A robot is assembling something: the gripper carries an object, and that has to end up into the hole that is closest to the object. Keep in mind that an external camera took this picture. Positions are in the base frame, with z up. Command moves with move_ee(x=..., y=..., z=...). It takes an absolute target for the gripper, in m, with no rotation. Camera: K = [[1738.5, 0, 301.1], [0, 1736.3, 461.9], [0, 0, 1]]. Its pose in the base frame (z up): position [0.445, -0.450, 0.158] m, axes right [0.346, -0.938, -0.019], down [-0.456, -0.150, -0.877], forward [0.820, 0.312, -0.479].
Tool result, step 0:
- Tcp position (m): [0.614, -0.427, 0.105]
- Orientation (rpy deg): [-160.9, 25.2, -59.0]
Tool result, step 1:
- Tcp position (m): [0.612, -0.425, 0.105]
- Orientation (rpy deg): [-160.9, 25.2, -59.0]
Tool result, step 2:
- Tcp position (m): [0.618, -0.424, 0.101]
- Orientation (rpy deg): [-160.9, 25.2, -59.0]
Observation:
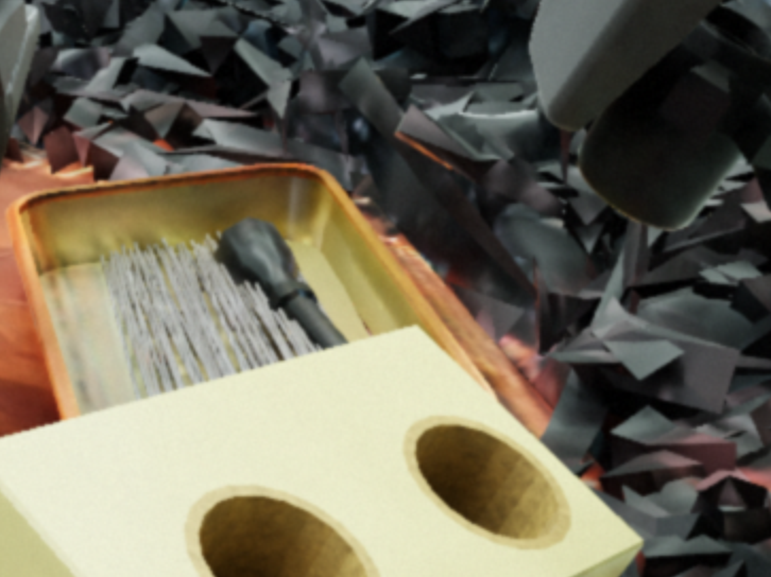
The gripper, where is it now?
[0.618, -0.424, 0.101]
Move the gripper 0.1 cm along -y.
move_ee(x=0.618, y=-0.425, z=0.101)
